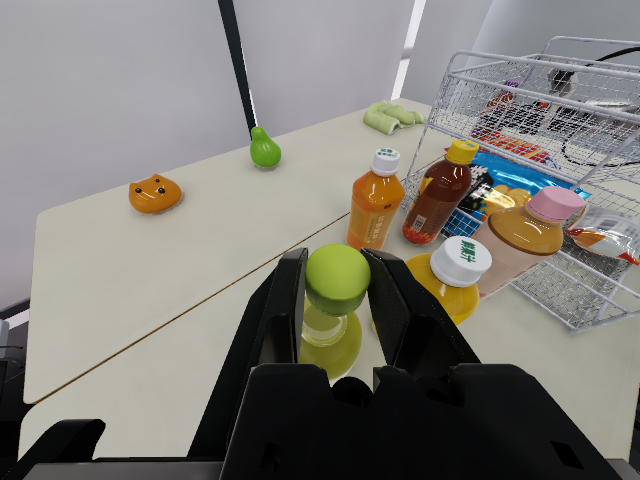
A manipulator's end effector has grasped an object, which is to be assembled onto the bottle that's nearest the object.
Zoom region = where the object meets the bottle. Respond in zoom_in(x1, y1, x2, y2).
zoom_in(280, 250, 400, 370)
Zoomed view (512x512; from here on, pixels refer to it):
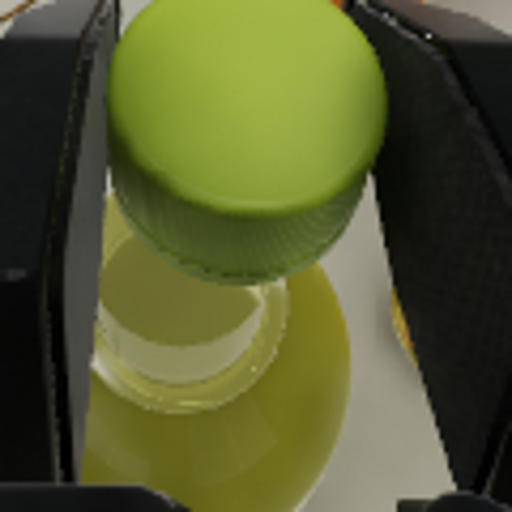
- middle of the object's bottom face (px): (234,160)
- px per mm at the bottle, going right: 7.7
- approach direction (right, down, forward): [0.00, 0.64, 0.76]
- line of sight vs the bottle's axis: 21 deg
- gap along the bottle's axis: 17.4 mm
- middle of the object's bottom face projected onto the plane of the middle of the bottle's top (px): (226,220)
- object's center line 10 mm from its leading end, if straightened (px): (239,117)

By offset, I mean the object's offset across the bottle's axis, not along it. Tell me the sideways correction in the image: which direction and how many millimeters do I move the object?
Left, 5.8 mm

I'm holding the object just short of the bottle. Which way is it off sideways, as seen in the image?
Right.

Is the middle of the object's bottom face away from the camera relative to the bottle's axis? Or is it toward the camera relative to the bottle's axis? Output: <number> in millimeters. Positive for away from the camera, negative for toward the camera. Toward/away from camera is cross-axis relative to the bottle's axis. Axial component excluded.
+4.4

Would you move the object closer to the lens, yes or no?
Yes
